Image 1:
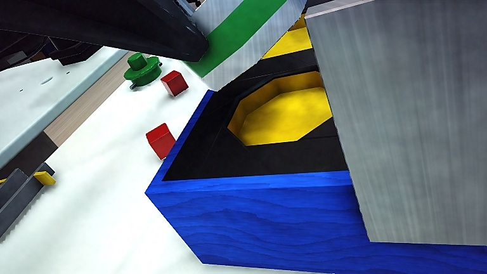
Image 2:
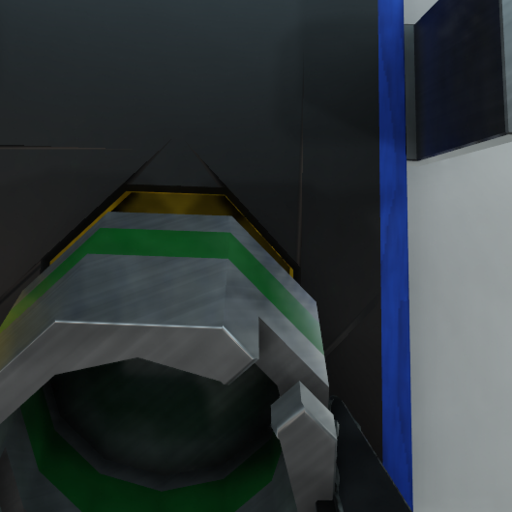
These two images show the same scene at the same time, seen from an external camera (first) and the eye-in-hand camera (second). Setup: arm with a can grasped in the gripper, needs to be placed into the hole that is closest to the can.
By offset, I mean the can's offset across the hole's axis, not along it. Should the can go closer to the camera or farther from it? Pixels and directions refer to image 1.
Farther
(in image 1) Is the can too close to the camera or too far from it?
Too close
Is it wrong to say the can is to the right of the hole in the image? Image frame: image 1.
Yes
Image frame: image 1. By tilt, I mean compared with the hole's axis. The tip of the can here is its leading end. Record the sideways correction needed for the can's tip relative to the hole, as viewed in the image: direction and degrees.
Left, 19°
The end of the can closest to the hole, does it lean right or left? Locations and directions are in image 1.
It leans right.
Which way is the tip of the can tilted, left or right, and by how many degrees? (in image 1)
Right, 19 degrees
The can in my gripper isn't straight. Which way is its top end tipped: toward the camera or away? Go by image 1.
Away from the camera.
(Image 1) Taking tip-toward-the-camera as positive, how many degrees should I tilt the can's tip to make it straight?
-11 degrees
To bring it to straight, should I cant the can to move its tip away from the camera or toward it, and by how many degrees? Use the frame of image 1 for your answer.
Tip away from the camera, 11°
